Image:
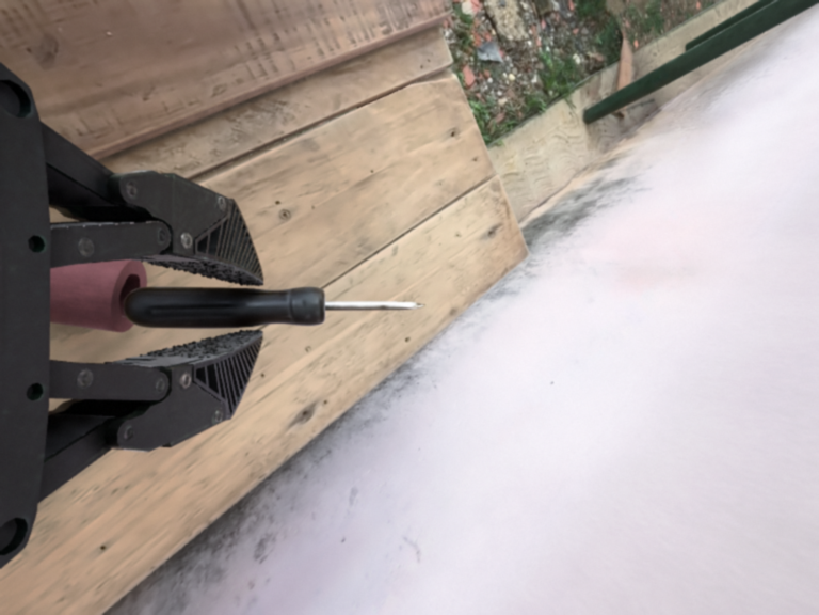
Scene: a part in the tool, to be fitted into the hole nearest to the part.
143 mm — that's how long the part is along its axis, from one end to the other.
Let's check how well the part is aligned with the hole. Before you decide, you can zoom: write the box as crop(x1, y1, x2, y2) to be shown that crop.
crop(40, 190, 300, 450)
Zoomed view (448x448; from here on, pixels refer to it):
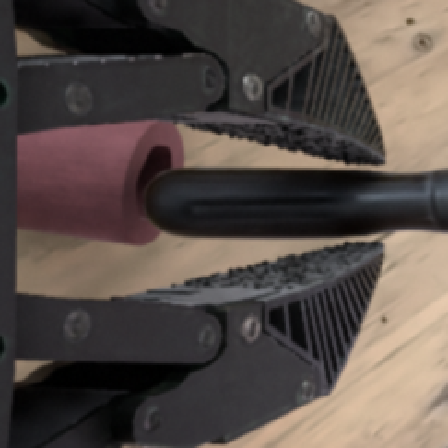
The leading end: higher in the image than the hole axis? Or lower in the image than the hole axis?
Lower
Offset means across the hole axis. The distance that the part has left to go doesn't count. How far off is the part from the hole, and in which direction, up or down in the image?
5.4 mm down
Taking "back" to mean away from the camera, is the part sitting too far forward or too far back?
too far forward
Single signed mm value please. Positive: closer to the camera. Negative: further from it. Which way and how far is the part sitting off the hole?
9.5
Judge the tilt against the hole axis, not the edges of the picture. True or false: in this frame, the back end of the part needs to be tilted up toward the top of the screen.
False
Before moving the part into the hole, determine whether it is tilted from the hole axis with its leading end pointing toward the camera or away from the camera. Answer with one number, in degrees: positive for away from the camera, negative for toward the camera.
3
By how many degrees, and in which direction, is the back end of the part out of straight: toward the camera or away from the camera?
3°, toward the camera
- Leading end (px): [147, 201]
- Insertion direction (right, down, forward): [-0.96, -0.17, -0.21]
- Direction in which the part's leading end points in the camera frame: [-0.98, 0.00, -0.18]
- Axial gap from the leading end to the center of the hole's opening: 2.8 mm
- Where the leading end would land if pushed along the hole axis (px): [135, 199]
